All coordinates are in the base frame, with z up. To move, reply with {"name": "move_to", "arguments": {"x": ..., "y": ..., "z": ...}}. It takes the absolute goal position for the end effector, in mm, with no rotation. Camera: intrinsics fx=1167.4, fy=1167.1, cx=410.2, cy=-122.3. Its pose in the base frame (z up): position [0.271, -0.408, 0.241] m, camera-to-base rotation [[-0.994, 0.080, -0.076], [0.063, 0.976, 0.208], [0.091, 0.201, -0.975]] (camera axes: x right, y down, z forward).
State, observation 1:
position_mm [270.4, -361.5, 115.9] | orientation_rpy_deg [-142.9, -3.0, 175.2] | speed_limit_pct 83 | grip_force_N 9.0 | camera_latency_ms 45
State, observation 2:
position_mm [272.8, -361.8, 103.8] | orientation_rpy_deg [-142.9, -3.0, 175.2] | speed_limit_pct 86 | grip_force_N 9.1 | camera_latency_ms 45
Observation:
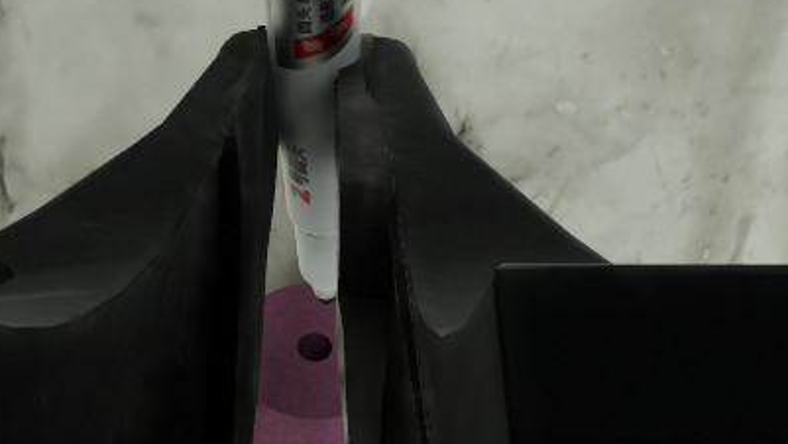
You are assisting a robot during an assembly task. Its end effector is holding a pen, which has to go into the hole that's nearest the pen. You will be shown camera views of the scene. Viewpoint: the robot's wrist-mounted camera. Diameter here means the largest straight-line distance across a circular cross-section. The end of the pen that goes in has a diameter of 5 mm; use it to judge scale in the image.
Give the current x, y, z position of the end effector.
[272.8, -361.8, 103.8]
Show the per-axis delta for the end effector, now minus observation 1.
[2.4, -0.3, -12.1]
